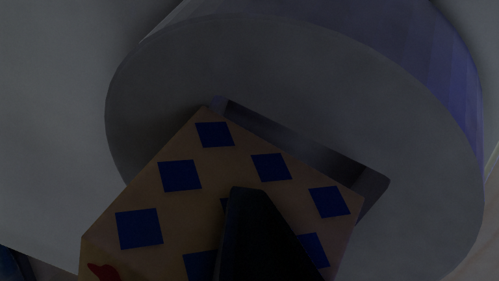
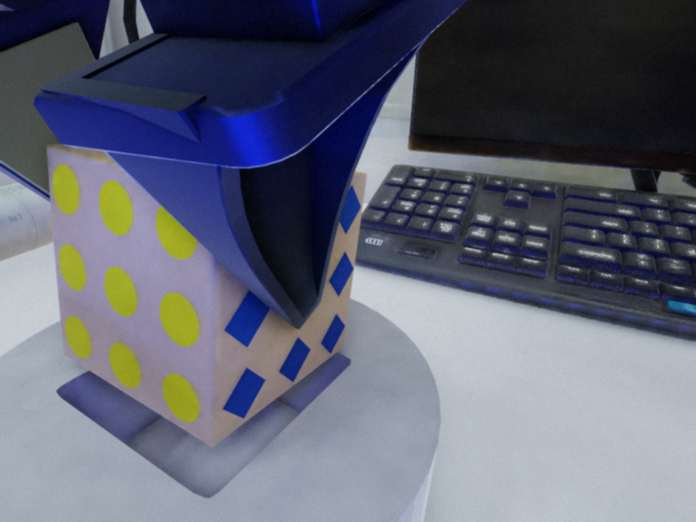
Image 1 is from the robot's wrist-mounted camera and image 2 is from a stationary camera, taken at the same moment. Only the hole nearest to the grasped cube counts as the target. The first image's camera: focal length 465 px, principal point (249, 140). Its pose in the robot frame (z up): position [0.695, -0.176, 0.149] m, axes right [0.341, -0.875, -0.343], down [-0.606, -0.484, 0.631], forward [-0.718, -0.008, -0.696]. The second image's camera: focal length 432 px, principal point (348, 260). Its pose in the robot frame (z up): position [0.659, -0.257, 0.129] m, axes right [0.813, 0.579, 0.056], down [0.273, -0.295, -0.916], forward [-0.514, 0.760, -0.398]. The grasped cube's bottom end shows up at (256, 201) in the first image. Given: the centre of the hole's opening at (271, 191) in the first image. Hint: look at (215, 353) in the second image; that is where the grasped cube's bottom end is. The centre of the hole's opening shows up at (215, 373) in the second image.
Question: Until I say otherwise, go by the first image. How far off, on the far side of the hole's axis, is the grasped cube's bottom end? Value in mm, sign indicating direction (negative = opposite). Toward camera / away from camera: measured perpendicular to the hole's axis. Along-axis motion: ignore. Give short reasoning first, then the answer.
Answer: The first image: leading end at (256, 201), hole at (271, 191)
The second image: leading end at (215, 353), hole at (215, 373)
Let g be the gap along the axis, d the offset away from the first image's camera, and s the offset to the right in the first image
s ≈ -3.3 mm
In the first image it looks 4.9 mm out along the axis: 0.77 g + 0.64 d + 0.01 s = 4.9
In the second image it looks 0.5 mm across the axis (right is positive): -0.68 d - 0.73 s = 0.5
Solving: g = 4.1 mm, d = 2.8 mm
Answer: 2.8

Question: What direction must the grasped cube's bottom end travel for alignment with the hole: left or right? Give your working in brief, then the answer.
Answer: Leading end at (256, 201), hole at (271, 191)
Gap along the axis ≈ 4.1 mm
Pushed straight in, it lands at (260, 192)
Its miss has a component of 9.5 px left
Scale that way ≈ 2.9 px/mm
Offset = 9.5 / 2.9 = 3.3 mm
Answer: right

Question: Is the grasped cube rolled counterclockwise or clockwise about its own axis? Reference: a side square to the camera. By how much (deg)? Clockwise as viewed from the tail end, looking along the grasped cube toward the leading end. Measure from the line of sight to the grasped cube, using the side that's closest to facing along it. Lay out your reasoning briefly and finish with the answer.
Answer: Across its leading end, its midline runs from (187, 160) to (329, 243)
Square to the camera, that would run from (188, 157) to (327, 245)
So it's rolled about 3° counterclockwise
Answer: counterclockwise, 3 deg

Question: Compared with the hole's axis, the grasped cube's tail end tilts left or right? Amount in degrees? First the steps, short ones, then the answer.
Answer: Leading end at (256, 201)
30 mm back along its center line: (215, 268)
If it were straight, that would be at (223, 273)
The difference has a component of 9.8 px left
At about 3.36 px/mm, that's 9.8 / 3.36 = 2.9 mm
Its tail end leans asin(2.9 / 30) = 6° that way, so its leading end points right
Answer: left, 6 deg

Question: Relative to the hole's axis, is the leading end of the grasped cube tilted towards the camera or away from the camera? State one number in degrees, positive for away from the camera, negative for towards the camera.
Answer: 1
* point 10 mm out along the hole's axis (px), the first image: (262, 213)
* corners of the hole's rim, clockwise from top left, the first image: (212, 91), (395, 179), (317, 270), (178, 201)
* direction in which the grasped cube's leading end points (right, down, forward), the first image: [0.42, -0.57, 0.70]
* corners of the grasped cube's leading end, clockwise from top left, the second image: (62, 357), (217, 296), (343, 349), (211, 453)
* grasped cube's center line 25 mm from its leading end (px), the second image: (217, 275)
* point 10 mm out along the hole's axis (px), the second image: (213, 345)
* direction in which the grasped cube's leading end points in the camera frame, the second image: [-0.12, 0.94, 0.33]
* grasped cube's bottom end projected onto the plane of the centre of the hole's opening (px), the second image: (216, 364)
